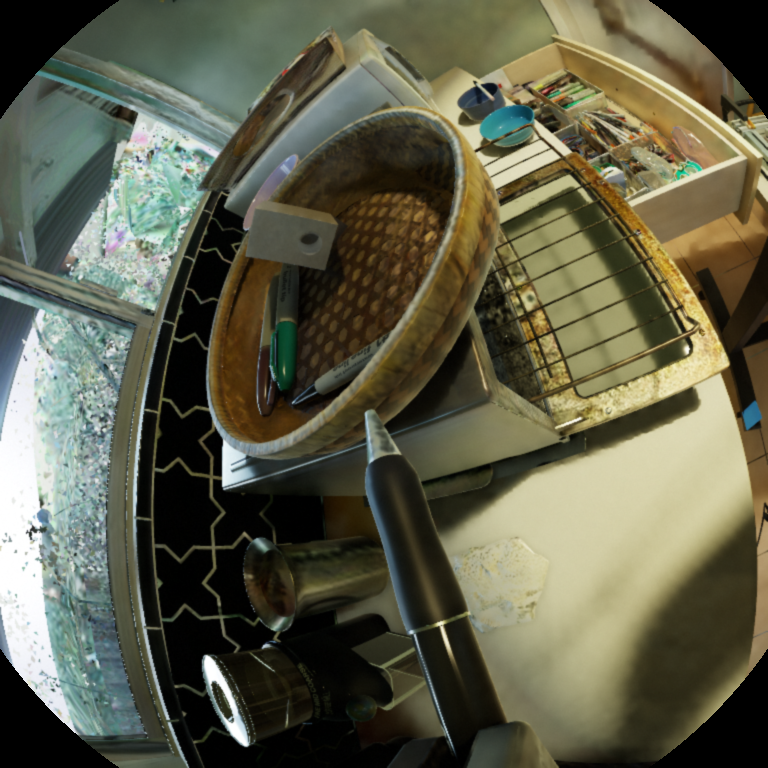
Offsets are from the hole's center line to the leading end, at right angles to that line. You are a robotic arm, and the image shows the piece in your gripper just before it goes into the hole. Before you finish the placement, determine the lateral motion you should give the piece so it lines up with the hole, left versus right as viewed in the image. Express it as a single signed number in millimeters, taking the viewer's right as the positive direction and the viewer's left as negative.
-7.1 mm
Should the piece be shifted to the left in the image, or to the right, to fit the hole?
It should be shifted to the left.
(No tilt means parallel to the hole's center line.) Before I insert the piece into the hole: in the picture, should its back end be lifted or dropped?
Lifted
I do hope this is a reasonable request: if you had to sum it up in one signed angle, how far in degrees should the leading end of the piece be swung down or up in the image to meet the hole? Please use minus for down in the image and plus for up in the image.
-7°
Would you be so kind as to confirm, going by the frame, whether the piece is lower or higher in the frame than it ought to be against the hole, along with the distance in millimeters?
Lower, 4.7 mm
